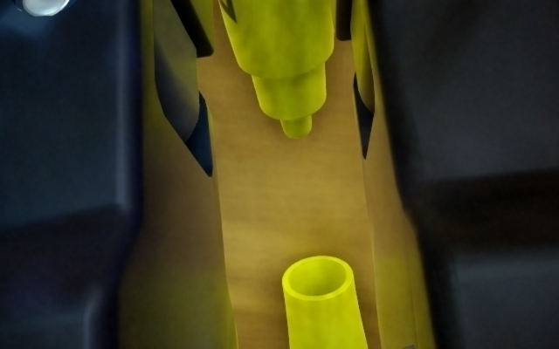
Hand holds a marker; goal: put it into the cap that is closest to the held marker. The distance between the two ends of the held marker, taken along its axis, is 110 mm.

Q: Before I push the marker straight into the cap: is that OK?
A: No. Swing the marker's back end 18.6° farther from the camera, pivoting on its leading end. Then slide it straight in.
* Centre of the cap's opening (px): [317, 276]
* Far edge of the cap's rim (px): [314, 259]
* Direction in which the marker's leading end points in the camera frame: [0.15, 0.70, 0.70]
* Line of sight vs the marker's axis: 49.4°
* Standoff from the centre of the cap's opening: 34.6 mm
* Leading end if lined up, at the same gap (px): [295, 134]
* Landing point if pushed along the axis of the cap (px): [321, 281]
